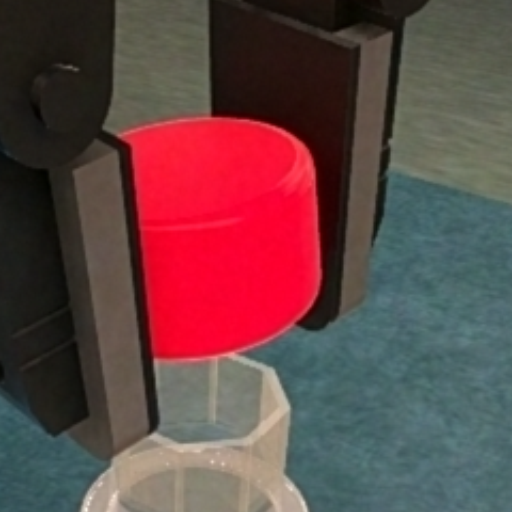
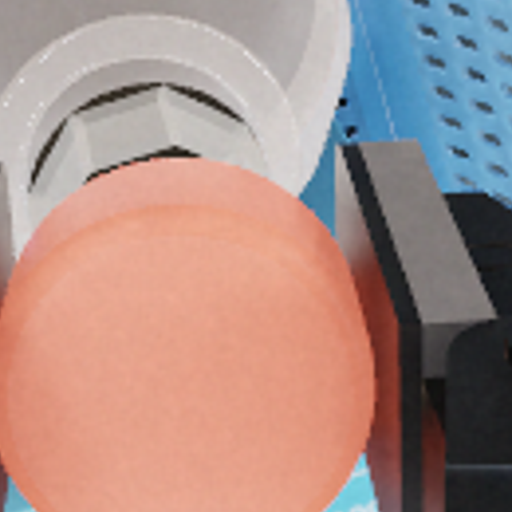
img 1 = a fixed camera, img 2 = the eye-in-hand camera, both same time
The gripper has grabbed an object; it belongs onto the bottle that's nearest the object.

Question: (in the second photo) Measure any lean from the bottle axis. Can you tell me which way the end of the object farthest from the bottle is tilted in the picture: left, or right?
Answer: Left
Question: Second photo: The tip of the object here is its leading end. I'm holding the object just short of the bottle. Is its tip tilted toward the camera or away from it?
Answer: Away from the camera.
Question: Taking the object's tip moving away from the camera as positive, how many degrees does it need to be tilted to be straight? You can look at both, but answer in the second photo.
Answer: -7.0°
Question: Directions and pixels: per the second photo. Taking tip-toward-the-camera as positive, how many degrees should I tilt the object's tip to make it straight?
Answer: 7.0 degrees
